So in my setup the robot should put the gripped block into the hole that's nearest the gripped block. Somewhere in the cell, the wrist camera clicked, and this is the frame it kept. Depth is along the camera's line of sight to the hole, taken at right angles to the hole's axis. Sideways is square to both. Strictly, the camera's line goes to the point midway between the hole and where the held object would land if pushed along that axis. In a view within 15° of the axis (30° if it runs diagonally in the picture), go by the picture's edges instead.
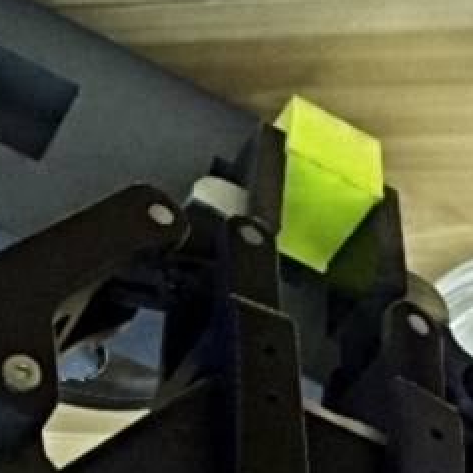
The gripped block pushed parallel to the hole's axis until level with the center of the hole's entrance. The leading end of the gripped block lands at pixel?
(271, 232)
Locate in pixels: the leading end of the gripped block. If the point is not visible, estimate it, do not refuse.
(281, 219)
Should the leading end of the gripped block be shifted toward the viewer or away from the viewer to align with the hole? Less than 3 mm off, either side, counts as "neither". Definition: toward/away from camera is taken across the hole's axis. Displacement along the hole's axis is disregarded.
neither
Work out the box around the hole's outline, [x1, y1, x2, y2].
[189, 154, 312, 289]
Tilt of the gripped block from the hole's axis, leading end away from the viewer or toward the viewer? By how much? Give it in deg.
8 deg toward
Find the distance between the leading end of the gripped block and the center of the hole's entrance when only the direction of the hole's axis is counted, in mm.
5.3
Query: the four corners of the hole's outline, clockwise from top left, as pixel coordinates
(214, 154), (312, 204), (299, 289), (189, 235)
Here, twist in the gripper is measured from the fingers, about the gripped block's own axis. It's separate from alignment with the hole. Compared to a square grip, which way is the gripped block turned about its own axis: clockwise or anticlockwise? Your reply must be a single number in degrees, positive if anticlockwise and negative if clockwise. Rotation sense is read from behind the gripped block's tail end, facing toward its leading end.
-2
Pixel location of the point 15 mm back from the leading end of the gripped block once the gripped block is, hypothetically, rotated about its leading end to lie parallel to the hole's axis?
(311, 182)
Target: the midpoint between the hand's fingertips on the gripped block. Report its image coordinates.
(306, 188)
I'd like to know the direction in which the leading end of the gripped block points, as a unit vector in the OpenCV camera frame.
[-0.49, 0.76, 0.43]
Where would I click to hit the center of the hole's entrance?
(254, 218)
